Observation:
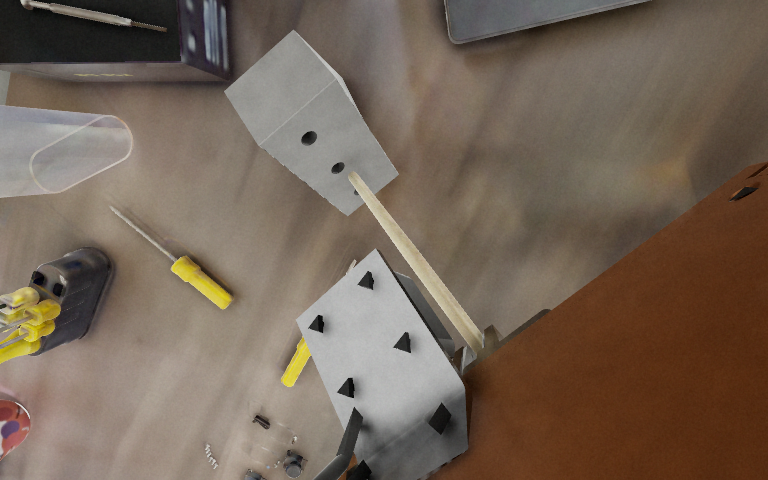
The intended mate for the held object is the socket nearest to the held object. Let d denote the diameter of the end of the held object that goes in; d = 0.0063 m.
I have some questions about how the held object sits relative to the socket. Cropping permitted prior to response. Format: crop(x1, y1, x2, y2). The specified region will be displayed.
crop(300, 130, 400, 230)
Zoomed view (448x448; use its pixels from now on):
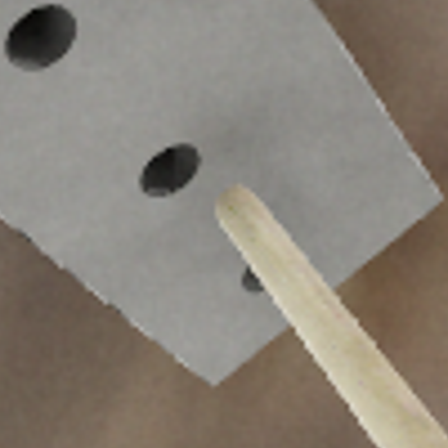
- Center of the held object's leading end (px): [227, 195]
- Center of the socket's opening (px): [170, 171]
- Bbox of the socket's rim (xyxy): [140, 144, 199, 197]
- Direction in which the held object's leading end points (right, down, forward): [-0.54, -0.74, 0.40]
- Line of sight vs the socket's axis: 52.8°
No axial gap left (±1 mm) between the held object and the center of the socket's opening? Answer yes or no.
No
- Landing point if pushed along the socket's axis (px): [201, 161]
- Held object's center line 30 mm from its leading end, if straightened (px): [357, 366]
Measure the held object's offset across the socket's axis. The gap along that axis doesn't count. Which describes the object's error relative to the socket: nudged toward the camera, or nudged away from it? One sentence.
It's nudged away from the camera.
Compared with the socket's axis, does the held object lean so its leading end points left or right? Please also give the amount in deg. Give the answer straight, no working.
Right, 0.3°
